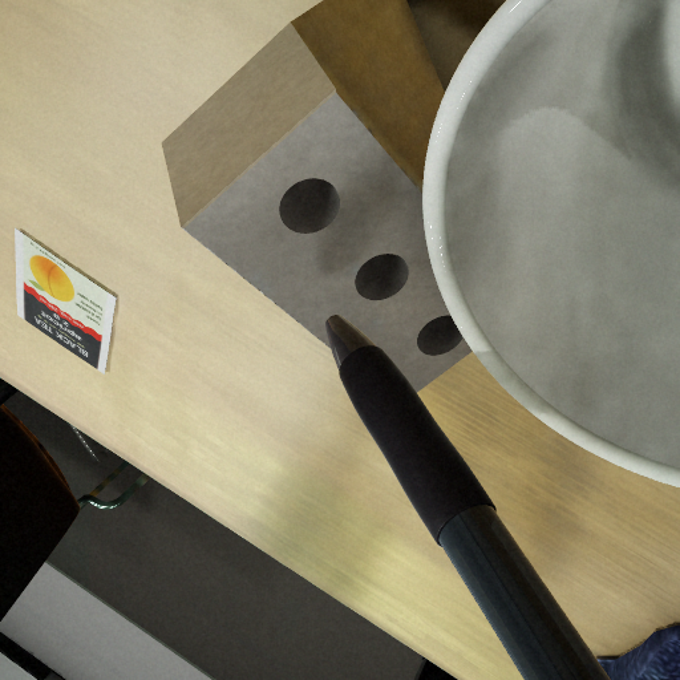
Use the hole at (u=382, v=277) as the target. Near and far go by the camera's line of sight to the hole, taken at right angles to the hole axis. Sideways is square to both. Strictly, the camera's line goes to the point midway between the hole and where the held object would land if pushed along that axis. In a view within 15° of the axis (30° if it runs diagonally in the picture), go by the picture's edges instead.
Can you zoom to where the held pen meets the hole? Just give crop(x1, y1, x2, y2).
crop(180, 170, 450, 440)
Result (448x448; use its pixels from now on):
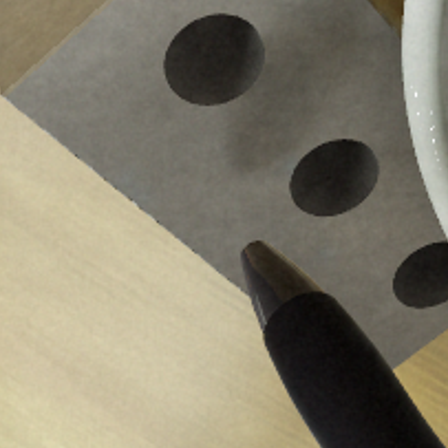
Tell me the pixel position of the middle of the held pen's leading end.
(254, 251)
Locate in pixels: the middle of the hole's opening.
(334, 178)
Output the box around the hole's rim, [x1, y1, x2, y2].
[289, 139, 379, 216]
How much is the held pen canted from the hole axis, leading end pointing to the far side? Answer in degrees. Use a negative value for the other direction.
-3.6
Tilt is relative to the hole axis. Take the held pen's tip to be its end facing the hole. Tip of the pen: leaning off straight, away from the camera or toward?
Toward
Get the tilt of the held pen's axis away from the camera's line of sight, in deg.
45.4 degrees
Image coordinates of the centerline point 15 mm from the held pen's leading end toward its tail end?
(305, 331)
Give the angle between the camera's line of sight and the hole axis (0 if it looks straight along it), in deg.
40.4 degrees
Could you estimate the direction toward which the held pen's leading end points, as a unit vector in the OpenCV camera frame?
[-0.39, -0.62, 0.68]
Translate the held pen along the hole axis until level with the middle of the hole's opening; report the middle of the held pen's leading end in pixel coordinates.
(233, 203)
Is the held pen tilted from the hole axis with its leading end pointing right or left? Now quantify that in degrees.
Left, 6.4 degrees
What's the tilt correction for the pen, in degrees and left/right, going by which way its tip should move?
6.4° right
